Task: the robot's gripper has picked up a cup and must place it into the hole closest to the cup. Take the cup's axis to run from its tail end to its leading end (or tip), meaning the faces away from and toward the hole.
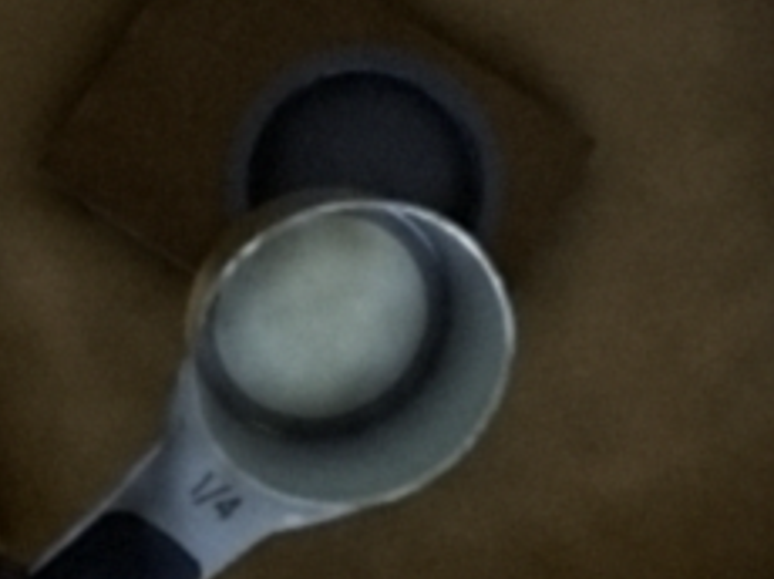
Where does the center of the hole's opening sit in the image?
[367, 185]
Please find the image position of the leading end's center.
[322, 317]
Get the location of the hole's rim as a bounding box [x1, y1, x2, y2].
[247, 66, 483, 304]
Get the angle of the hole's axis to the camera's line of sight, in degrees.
9.2
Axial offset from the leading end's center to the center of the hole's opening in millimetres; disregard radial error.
Can't tell exactly from nearly end-on: about 36 to 61 mm. A look from the side would settle it.
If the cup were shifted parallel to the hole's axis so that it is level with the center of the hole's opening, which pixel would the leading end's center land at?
[302, 295]
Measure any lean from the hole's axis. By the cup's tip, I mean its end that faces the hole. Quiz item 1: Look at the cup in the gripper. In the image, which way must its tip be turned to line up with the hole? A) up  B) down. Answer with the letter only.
B
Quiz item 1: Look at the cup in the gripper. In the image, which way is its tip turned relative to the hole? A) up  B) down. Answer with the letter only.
A
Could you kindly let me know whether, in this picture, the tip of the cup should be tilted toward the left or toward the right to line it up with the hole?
The tip should be tilted toward the right.
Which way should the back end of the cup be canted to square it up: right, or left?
It should be canted left.
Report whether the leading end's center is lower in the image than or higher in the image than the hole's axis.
Lower
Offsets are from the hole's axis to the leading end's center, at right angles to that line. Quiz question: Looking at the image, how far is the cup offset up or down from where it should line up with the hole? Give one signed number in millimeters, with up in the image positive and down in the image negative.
-26.1 mm
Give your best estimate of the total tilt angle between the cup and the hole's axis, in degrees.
13.4
